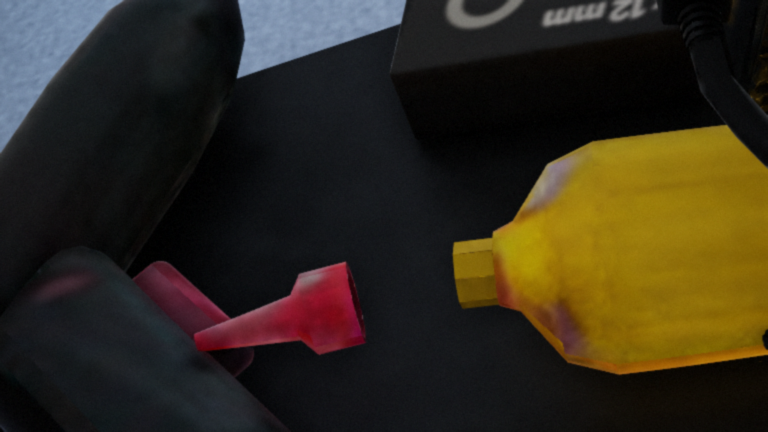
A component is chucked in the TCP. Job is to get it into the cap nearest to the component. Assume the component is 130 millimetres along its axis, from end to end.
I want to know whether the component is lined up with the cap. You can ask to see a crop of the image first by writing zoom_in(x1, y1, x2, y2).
zoom_in(240, 12, 660, 432)
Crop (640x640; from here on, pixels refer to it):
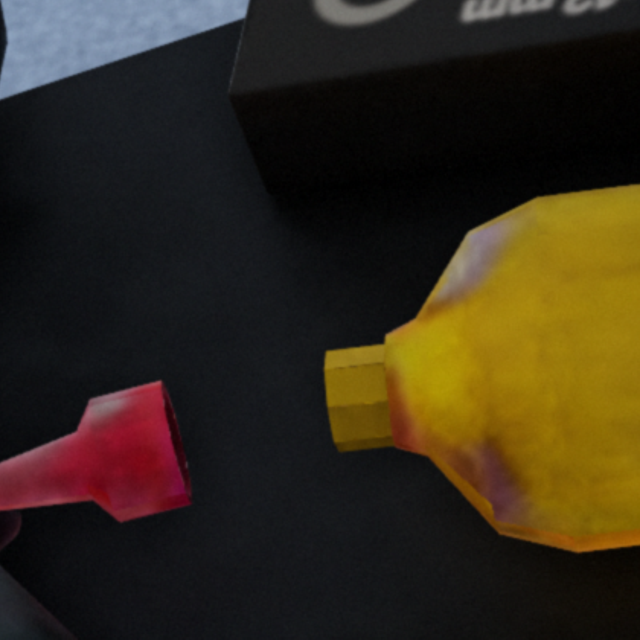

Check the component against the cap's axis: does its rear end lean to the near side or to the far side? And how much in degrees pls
5° to the near side

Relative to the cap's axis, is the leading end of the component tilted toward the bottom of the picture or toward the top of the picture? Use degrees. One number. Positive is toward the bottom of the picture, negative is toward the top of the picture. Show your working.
Leading end at (332, 401)
30 mm back along its center line: (530, 377)
If it were straight, that would be at (527, 357)
The difference has a component of 20.6 px toward the bottom of the picture
At about 6.69 px/mm, that's 20.6 / 6.69 = 3.1 mm
Its rear end leans asin(3.1 / 30) = 6° that way, so its leading end points toward the top of the picture
Answer: -6
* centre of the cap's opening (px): (175, 442)
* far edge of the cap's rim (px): (180, 441)
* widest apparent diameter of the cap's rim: 110 px
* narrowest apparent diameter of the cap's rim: 9 px
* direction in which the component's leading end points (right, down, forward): [-0.98, 0.12, 0.15]
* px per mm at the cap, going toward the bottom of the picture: 6.6
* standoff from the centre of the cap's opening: 24.6 mm
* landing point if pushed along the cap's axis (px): (173, 438)
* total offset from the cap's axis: 2.0 mm
